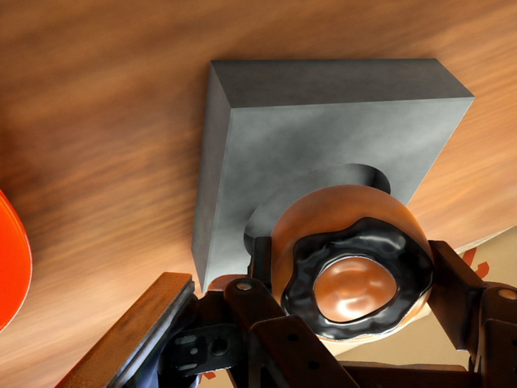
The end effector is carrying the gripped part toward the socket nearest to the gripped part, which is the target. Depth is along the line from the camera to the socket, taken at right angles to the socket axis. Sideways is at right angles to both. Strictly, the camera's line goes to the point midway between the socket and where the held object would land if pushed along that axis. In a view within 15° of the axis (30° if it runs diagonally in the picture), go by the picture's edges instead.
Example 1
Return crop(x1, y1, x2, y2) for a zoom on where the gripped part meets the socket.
crop(170, 88, 470, 388)
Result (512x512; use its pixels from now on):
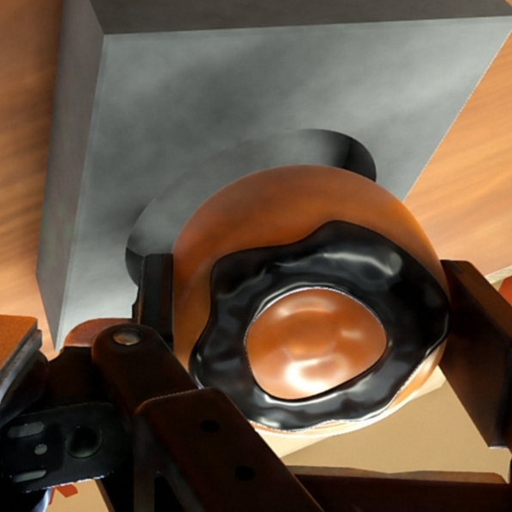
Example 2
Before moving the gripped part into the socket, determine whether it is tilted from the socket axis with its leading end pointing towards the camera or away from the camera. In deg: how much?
away, 30°
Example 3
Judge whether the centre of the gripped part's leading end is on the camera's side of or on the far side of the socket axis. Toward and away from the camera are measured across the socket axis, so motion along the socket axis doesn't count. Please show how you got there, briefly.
Leading end at [294, 273], socket at [253, 226]
Gap along the axis ≈ 15.3 mm
Pushed straight in, it lands at [268, 223]
Its miss has a component of 4.4 px away from the camera
Scale that way ≈ 2.14 px/mm
Offset = 4.4 / 2.14 = 2.1 mm
Answer: far side
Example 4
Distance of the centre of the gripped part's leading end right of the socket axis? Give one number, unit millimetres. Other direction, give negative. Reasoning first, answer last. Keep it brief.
Leading end at [294, 273], socket at [253, 226]
Gap along the axis ≈ 15.3 mm
Pushed straight in, it lands at [268, 223]
Its miss has a component of 14.4 px right
Scale that way ≈ 4.11 px/mm
Offset = 14.4 / 4.11 = 3.5 mm
Answer: +3.5
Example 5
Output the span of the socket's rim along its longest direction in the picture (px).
270 px
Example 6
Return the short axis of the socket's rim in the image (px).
143 px
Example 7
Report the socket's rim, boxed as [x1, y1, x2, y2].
[125, 129, 376, 303]
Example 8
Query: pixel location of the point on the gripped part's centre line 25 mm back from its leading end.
[310, 342]
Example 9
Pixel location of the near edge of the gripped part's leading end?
[253, 169]
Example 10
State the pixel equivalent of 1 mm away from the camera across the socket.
2.2
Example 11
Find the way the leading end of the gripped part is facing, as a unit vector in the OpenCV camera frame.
[0.04, -0.44, 0.90]
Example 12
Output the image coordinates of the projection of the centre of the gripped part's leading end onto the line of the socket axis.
[278, 276]
